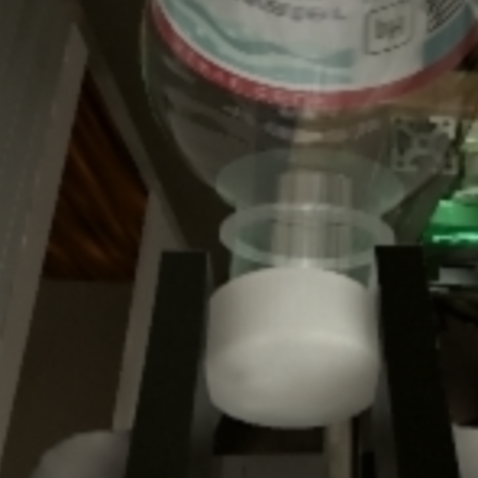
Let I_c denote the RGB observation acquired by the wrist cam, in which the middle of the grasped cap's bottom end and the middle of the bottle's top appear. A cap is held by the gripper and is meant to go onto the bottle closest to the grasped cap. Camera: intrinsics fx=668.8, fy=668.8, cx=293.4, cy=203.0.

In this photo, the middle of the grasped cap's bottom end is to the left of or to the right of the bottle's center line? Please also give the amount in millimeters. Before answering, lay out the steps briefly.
Leading end at x=292, y=322, bottle at x=306, y=244
Gap along the axis ≈ 12.9 mm
Pushed straight on, it lands at x=297, y=243
Its miss has a component of 9.6 px to the left
Scale that way ≈ 6.15 px/mm
Offset = 9.6 / 6.15 = 1.6 mm
Answer: left, 1.6 mm
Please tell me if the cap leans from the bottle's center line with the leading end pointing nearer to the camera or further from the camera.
further
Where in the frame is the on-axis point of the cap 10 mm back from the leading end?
x=292, y=380
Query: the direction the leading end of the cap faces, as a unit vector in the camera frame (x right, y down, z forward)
[0.00, -0.72, 0.70]
